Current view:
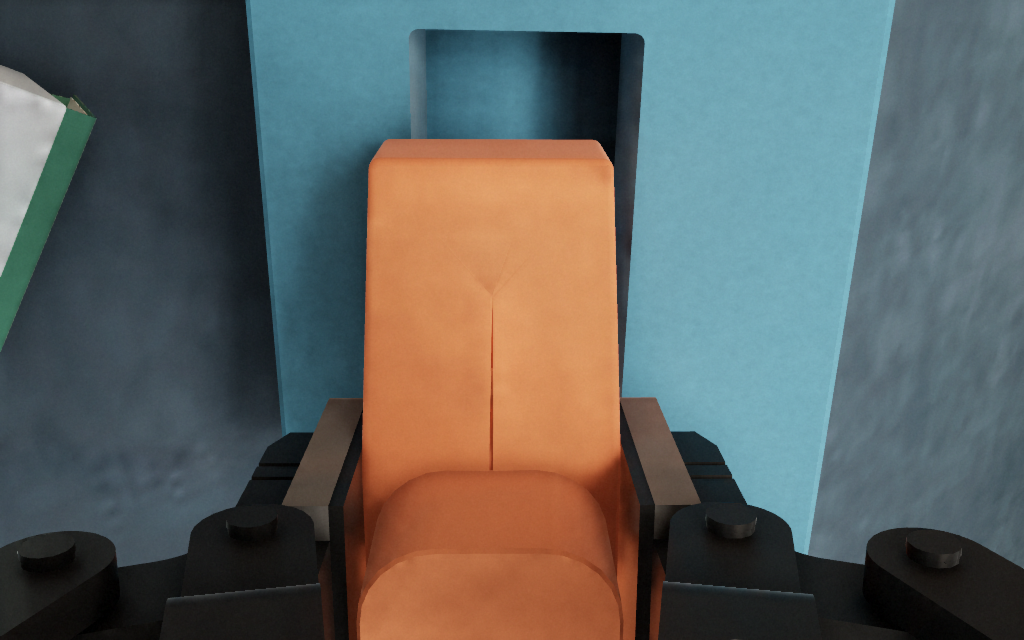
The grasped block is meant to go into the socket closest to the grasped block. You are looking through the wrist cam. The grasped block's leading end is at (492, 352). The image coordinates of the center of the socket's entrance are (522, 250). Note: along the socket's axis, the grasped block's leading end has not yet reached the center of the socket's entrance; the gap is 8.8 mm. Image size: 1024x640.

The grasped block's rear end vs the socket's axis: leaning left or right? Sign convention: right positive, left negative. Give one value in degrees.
0
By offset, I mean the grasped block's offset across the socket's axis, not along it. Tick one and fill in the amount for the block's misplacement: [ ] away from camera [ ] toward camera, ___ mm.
Away from camera, 13 mm
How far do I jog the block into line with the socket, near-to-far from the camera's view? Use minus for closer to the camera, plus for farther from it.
-13 mm
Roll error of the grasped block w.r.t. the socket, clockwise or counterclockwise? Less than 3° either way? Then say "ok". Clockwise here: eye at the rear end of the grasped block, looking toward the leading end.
ok
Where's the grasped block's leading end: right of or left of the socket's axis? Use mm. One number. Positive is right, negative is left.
-4
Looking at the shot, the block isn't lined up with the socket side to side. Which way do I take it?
Right
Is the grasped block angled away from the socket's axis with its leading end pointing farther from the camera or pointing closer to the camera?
Farther
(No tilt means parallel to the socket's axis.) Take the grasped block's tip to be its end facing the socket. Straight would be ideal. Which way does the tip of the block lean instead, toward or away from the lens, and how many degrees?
Away from the lens, 8°
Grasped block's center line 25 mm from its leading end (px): (491, 414)
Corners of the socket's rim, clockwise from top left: (408, 29), (645, 32), (619, 436), (418, 434)
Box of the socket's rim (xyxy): [408, 29, 645, 436]
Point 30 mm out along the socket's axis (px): (524, 337)
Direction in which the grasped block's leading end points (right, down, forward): [-0.01, -0.29, 0.96]
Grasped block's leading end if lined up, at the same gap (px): (523, 272)
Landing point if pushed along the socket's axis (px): (493, 326)
